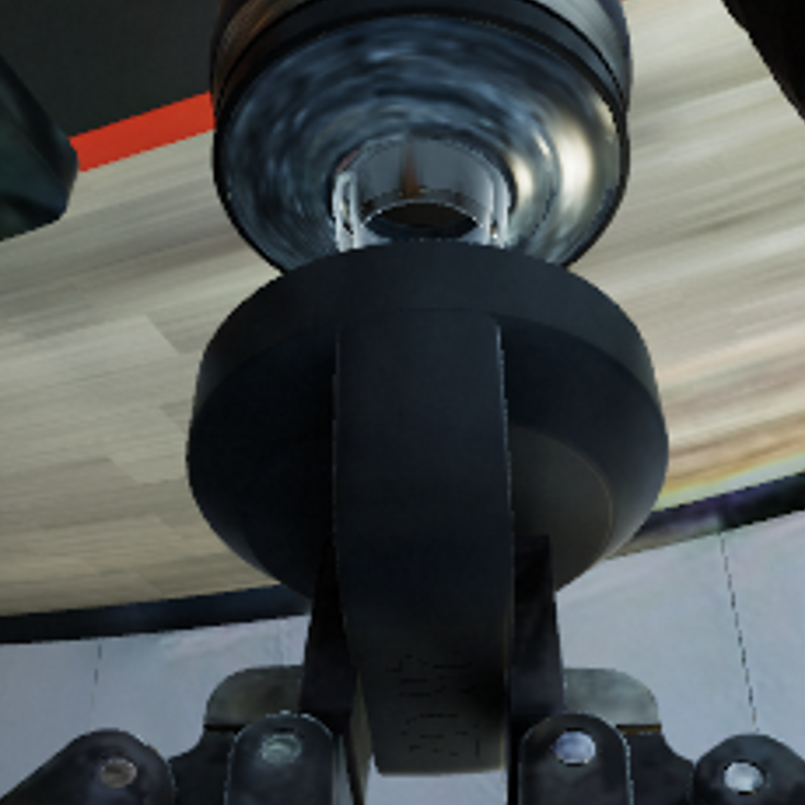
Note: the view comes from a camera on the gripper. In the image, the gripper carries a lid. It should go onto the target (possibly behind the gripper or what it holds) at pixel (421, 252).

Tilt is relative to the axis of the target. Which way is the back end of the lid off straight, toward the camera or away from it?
Toward the camera, by 7°.
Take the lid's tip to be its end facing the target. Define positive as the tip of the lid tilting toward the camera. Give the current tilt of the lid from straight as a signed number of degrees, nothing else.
-7
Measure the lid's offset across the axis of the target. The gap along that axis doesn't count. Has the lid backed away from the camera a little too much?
Yes
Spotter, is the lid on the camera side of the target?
No
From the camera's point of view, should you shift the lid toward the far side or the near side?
The near side
